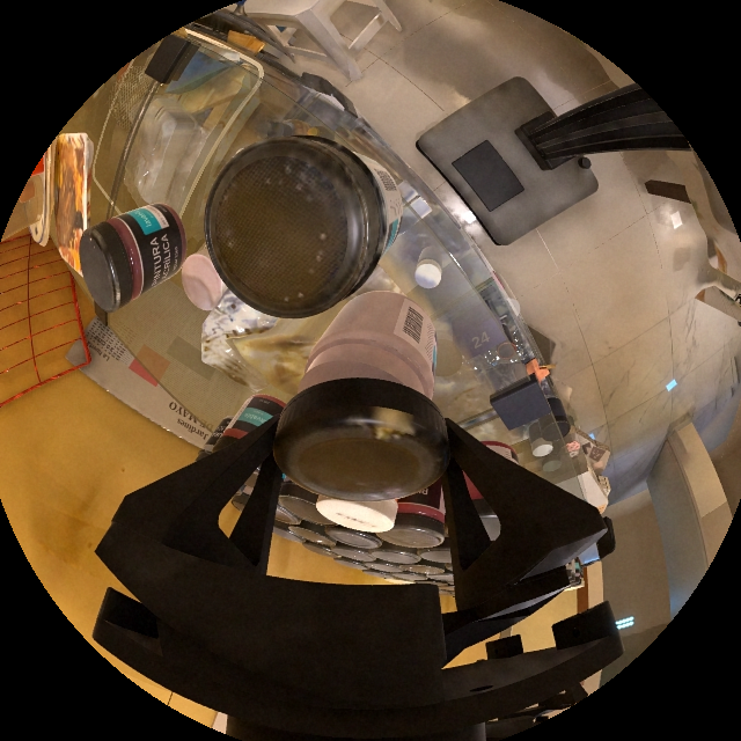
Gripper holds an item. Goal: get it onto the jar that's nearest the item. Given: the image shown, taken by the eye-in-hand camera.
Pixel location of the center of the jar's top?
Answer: (357, 413)

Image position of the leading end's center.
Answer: (362, 440)

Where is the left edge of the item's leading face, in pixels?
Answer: (279, 425)

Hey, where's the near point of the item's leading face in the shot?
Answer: (384, 379)

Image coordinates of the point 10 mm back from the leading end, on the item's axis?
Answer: (361, 460)

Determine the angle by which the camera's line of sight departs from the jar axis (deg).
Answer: 50

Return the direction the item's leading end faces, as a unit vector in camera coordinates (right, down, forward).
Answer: [0.01, -0.65, 0.76]

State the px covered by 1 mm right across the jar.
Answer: 2.1

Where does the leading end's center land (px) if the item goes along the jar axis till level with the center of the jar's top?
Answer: (372, 408)

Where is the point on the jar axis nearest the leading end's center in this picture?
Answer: (345, 443)

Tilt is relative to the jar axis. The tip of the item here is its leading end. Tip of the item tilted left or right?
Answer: Left

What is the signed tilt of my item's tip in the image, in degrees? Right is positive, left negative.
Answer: -13°

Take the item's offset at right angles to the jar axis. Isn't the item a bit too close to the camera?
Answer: Yes

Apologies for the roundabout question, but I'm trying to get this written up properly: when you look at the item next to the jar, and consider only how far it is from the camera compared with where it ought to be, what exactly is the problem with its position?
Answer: It's too close to the camera

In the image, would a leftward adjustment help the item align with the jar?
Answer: Yes

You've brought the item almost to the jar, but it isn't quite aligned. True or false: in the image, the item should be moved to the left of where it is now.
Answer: True
